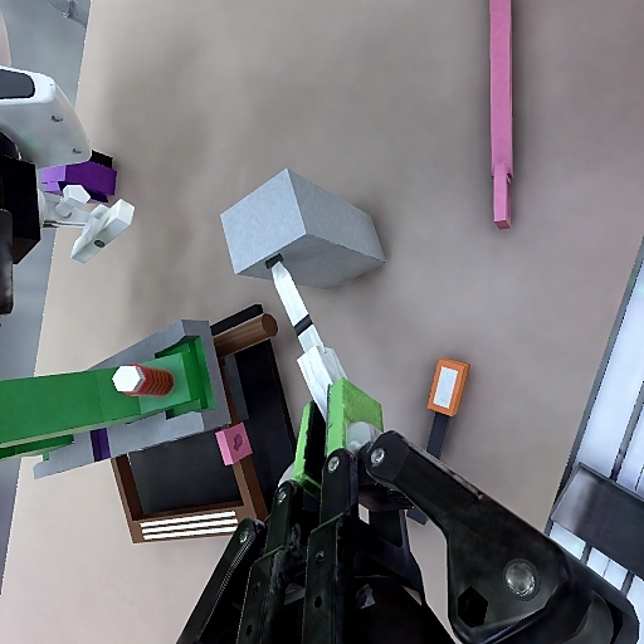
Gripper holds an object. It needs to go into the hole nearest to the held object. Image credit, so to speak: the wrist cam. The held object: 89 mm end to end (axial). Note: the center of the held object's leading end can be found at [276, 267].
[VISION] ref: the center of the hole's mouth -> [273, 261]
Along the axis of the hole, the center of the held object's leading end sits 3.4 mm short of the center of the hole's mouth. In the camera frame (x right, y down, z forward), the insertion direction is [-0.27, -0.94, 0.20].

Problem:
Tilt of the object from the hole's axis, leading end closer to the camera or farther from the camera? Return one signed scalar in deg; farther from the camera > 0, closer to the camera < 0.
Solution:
+18

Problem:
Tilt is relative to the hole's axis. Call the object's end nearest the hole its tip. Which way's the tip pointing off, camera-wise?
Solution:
Away from the camera.

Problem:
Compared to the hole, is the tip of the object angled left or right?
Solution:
Left.

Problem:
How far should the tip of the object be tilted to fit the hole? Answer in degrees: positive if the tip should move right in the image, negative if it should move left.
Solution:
+7°
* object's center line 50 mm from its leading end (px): [311, 344]
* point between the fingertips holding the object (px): [337, 404]
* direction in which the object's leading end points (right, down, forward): [-0.39, -0.79, 0.47]
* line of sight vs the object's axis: 52 deg
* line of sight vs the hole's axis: 68 deg
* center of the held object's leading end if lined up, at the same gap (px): [275, 267]
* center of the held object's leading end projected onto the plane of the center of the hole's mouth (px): [274, 261]
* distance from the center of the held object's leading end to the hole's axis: 0.5 mm
